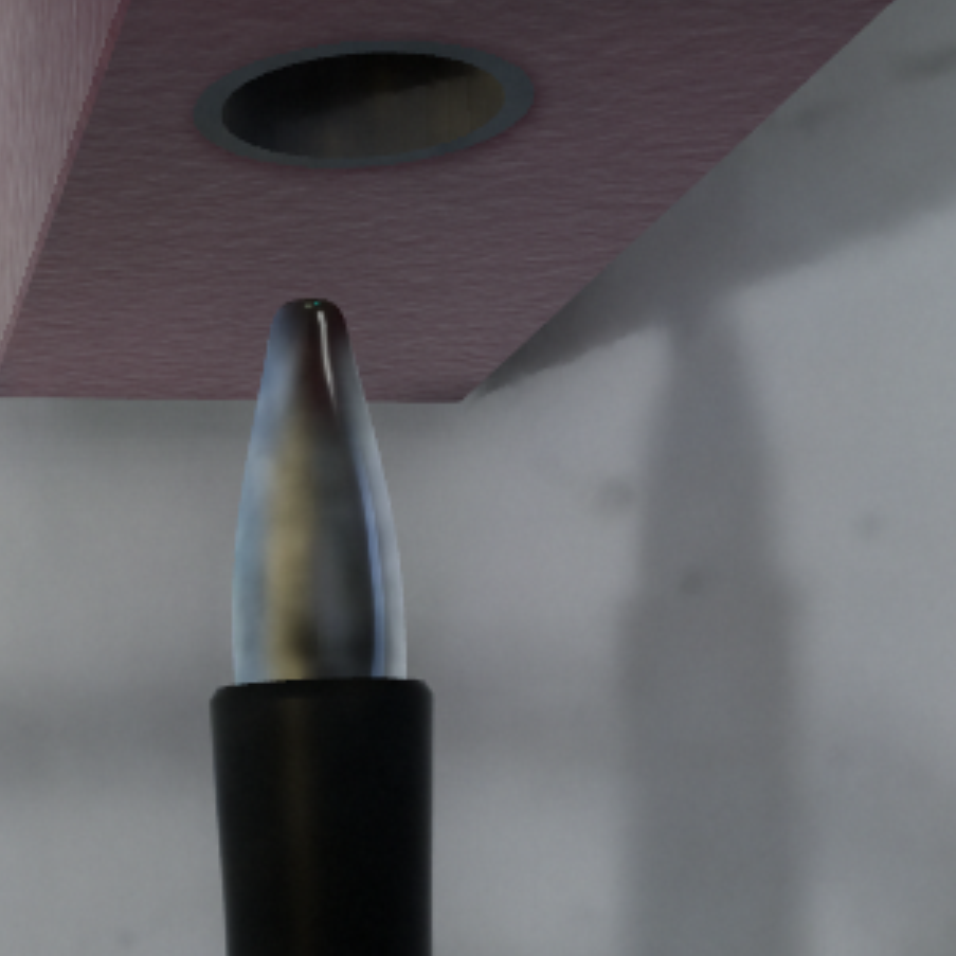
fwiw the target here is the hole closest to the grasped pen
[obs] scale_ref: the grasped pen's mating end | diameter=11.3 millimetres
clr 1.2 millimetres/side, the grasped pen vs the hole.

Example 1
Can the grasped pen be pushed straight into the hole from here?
No. Tilt the grasped pen's tail end 4.0° closer to the camera, pivoting on its leading end. Shift the grasped pen 3.0 mm right and 4.0 mm closer to the camera. Then guide it straight in.
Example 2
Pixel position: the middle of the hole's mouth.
(362, 108)
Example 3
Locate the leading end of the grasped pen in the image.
(307, 304)
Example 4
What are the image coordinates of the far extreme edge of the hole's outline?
(362, 157)
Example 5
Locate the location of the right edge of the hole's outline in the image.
(505, 99)
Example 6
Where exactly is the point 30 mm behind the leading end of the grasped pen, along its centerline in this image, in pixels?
(331, 903)
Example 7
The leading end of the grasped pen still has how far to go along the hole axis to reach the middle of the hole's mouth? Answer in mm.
8.3 mm
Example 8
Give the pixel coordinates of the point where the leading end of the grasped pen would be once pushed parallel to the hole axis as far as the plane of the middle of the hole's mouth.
(302, 141)
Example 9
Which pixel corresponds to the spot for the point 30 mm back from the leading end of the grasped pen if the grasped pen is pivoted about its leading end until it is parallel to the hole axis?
(325, 902)
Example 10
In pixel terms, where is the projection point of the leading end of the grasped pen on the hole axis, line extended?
(367, 276)
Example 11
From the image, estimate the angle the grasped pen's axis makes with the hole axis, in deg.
4.0°
